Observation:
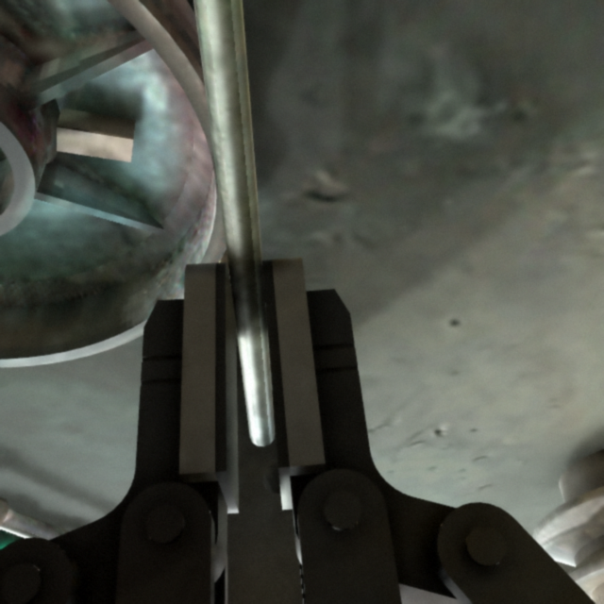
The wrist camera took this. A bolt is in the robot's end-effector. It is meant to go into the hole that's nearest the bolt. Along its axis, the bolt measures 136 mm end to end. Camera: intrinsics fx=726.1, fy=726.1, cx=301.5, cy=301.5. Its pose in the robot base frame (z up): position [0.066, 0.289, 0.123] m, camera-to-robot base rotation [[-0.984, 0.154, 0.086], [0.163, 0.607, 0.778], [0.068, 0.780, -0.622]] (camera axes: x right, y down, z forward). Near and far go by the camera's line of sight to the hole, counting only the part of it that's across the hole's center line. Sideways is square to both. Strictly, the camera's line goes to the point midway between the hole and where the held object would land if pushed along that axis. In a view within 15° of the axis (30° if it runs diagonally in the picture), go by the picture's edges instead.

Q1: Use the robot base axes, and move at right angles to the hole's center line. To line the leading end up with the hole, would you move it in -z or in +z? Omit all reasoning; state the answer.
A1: +z

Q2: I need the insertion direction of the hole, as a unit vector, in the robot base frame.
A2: [0.00, 1.00, 0.00]

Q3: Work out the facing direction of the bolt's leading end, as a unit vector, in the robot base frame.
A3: [0.16, 0.99, 0.02]

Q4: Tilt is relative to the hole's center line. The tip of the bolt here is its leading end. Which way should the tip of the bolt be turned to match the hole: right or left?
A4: Right

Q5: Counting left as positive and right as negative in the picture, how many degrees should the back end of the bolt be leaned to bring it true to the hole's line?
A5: 9°

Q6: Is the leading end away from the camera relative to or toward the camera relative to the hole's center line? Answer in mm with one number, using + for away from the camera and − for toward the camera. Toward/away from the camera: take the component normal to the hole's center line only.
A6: 1.5

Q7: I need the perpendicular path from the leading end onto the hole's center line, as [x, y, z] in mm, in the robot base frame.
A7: [-0.1, 0.0, 1.6]
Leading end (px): (262, 435)
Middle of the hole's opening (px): (279, 477)
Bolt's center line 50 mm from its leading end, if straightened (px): (204, 305)
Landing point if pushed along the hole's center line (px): (278, 471)
